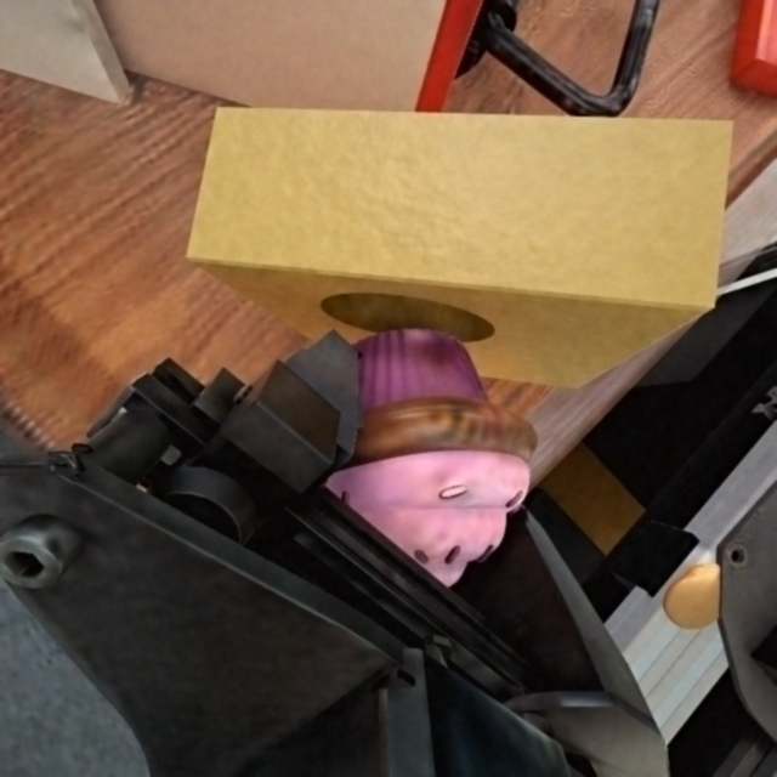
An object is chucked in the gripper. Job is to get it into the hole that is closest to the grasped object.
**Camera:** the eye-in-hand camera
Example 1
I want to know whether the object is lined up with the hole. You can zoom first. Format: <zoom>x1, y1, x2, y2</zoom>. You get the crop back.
<zoom>170, 210, 570, 610</zoom>
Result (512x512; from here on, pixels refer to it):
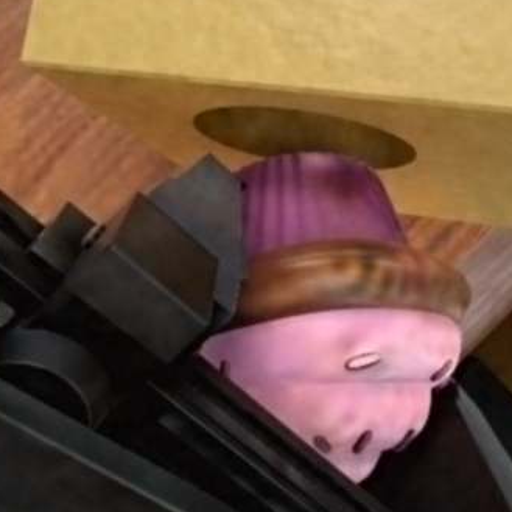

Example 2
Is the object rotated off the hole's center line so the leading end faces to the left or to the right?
Left

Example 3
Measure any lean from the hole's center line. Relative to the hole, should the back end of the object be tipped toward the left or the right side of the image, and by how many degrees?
Toward the left side, 13 degrees

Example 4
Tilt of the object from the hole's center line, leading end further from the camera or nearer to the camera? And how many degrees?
Further, 17°

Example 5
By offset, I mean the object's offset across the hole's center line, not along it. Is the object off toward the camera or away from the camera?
away from the camera

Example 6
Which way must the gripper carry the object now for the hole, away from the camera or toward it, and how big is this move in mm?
Toward the camera, 6.6 mm.
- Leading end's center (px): (297, 188)
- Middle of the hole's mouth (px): (303, 142)
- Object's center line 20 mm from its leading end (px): (307, 290)
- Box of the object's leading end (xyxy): [214, 147, 379, 220]
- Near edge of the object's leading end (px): (297, 147)
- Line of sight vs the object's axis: 65°
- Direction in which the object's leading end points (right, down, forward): [-0.08, -0.93, 0.37]
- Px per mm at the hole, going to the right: 5.6
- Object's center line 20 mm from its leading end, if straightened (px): (280, 293)
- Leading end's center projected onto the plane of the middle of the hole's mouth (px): (303, 151)
